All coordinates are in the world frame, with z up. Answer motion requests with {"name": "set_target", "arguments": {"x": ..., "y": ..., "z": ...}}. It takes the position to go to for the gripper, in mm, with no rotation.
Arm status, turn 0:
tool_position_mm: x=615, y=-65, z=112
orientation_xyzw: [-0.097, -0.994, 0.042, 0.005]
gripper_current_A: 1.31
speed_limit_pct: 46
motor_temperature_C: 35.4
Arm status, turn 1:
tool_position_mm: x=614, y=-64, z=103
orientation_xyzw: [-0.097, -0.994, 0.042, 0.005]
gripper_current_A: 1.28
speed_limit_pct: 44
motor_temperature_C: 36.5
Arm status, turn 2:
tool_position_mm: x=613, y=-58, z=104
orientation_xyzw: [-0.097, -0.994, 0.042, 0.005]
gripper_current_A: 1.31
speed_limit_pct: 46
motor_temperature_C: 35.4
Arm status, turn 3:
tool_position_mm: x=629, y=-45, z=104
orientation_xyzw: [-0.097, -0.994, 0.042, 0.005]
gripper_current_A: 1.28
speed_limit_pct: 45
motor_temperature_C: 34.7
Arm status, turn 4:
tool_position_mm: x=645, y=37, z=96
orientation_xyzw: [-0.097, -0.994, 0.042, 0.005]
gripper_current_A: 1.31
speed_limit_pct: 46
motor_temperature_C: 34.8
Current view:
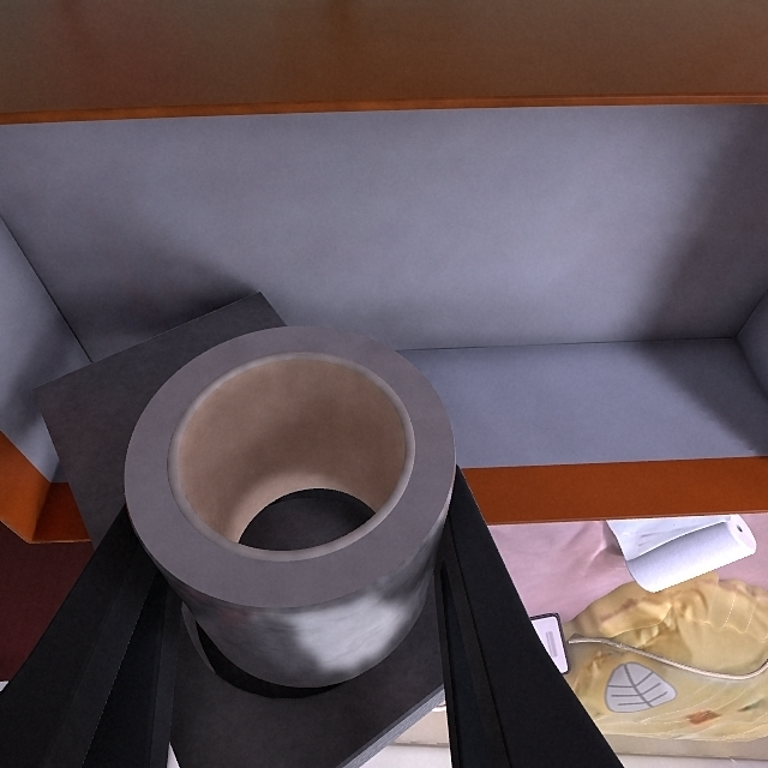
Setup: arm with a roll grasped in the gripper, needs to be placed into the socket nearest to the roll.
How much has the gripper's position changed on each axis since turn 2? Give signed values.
x=32, y=95, z=-8
